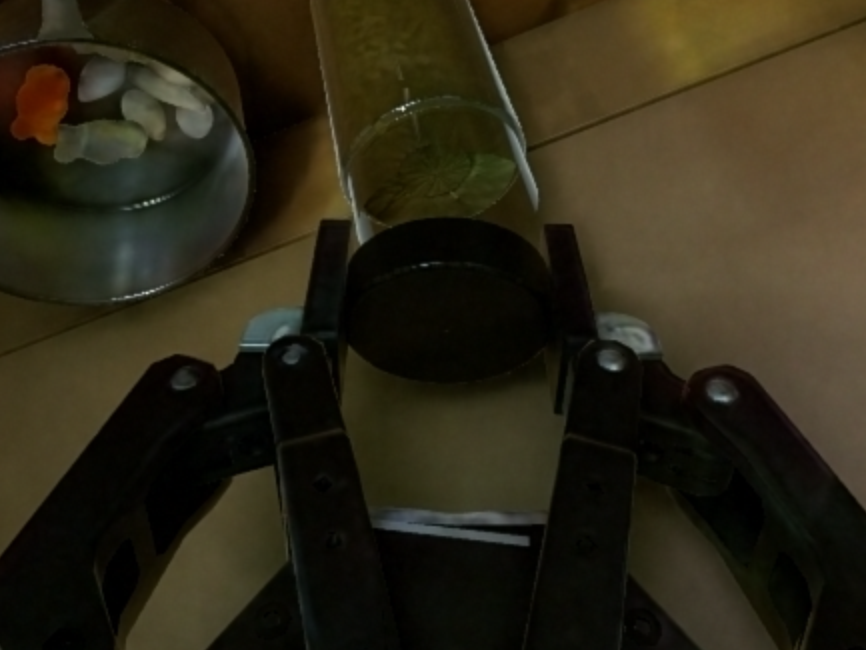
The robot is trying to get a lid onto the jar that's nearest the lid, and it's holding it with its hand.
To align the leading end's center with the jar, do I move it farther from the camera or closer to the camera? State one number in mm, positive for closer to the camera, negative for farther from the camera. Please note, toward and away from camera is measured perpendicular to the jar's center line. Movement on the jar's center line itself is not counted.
13.6
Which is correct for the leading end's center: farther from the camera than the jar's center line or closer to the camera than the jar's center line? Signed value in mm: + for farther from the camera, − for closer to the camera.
13.6
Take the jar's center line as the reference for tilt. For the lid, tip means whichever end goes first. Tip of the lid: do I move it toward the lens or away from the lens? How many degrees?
Toward the lens, 2°
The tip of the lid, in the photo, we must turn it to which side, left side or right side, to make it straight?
left
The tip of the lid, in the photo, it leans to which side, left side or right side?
right
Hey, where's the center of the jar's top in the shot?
(436, 175)
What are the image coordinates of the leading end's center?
(446, 281)
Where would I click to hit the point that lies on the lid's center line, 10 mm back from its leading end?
(447, 320)
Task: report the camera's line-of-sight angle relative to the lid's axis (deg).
54°
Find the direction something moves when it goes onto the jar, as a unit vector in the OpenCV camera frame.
[-0.19, -0.66, 0.72]
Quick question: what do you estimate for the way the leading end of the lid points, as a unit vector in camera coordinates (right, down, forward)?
[0.01, -0.67, 0.74]
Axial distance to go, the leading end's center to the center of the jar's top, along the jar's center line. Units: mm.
19.1 mm
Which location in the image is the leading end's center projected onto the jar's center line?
(455, 240)
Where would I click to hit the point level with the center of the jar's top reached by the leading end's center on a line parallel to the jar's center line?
(429, 216)
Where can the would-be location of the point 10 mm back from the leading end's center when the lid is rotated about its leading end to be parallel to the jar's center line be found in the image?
(456, 320)
